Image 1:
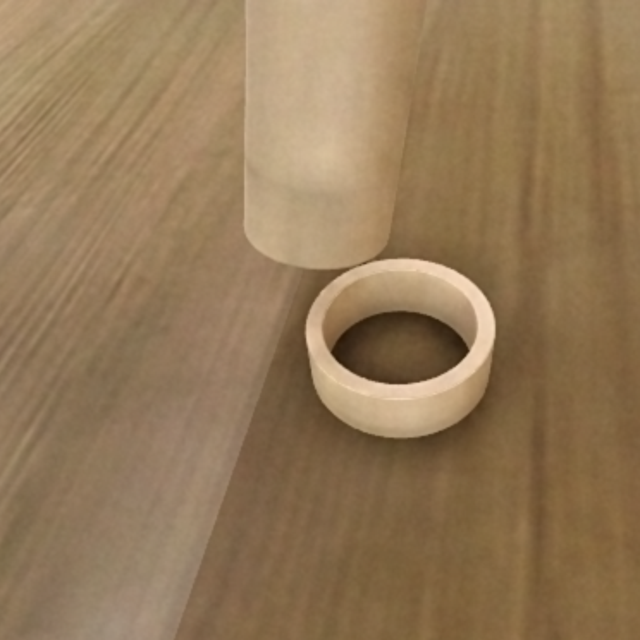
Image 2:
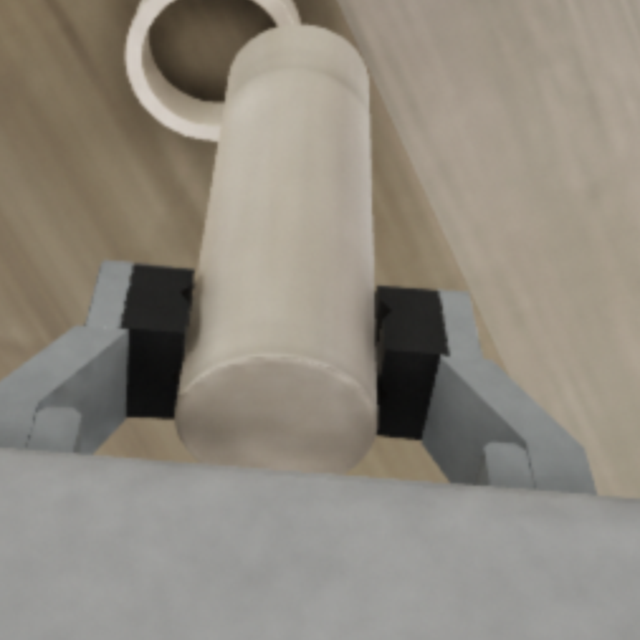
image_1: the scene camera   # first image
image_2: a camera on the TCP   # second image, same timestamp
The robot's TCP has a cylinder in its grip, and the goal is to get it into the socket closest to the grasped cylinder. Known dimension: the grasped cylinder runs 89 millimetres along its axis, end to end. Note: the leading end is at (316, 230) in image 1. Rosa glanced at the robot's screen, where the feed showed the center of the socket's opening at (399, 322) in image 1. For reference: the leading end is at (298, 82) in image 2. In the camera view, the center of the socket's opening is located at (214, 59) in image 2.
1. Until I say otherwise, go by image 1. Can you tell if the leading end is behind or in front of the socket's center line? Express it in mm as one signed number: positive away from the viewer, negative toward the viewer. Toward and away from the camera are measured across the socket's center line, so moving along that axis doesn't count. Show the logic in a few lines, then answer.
Image 1: leading end at (316, 230), socket at (399, 322)
Image 2: leading end at (298, 82), socket at (214, 59)
Let g be the gap along the axis, d the offset away from image 1's camera, and s the offset to the right in image 1
s ≈ -15.9 mm
In image 1 it looks 19.1 mm out along the axis: 0.67 g + 0.74 d + 0.06 s = 19.1
In image 2 it looks 18.3 mm across the axis (right is positive): 0.77 d - 0.64 s = 18.3
Solving: g = 18.3 mm, d = 10.6 mm
Answer: 10.6
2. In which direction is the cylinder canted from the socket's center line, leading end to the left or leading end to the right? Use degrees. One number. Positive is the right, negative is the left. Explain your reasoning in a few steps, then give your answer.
Leading end at (316, 230)
30 mm back along its center line: (327, 85)
If it were straight, that would be at (300, 96)
The difference has a component of 26.6 px to the right
At about 5.73 px/mm, that's 26.6 / 5.73 = 4.6 mm
Its tail end leans asin(4.6 / 30) = 9° that way, so its leading end points to the left
Answer: -9
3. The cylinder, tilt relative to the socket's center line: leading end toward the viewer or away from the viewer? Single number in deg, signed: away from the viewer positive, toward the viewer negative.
-8
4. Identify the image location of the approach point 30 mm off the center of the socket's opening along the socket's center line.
(398, 212)
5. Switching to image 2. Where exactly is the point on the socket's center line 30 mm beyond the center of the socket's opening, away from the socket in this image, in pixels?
(204, 111)
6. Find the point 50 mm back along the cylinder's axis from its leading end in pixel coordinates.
(289, 243)
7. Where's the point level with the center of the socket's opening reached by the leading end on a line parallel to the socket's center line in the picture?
(298, 53)
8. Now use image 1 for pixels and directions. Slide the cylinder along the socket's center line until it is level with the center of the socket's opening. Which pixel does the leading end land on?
(324, 293)
